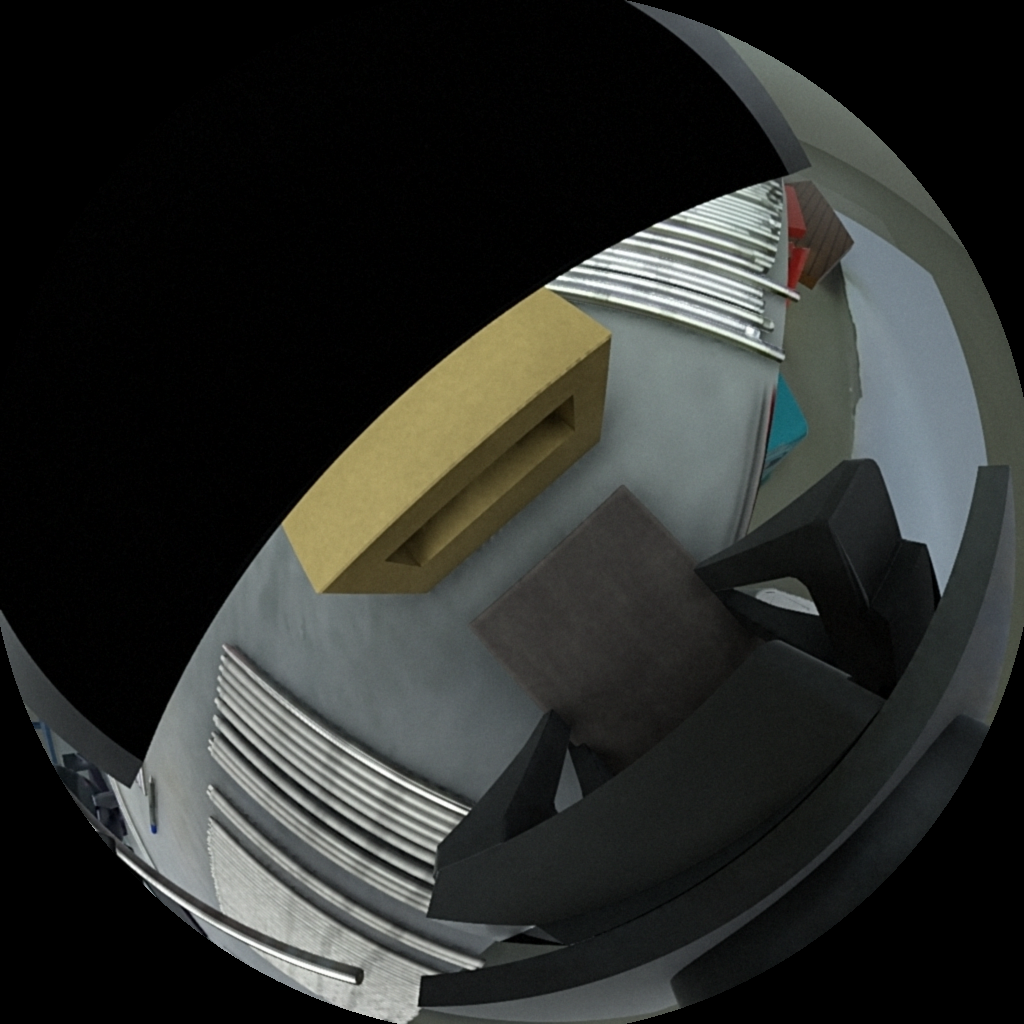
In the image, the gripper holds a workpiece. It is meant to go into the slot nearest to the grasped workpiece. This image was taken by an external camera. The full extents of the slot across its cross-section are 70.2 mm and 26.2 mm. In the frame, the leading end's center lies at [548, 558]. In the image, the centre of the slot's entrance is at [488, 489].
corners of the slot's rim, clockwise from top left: [383, 561], [573, 393], [575, 432], [421, 567]
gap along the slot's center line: 2.5 cm
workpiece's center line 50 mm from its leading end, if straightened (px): [641, 663]
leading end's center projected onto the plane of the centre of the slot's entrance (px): [504, 507]

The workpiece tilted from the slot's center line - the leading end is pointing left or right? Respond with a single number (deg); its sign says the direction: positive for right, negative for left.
-1.1

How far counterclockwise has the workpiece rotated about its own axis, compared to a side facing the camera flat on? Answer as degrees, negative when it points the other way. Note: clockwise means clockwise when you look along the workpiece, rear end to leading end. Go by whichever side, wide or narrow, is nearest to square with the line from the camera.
-0.1

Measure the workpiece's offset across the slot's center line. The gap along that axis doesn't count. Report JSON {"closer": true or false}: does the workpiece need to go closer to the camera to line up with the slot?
{"closer": true}

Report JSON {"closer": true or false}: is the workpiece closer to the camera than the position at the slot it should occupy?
{"closer": false}
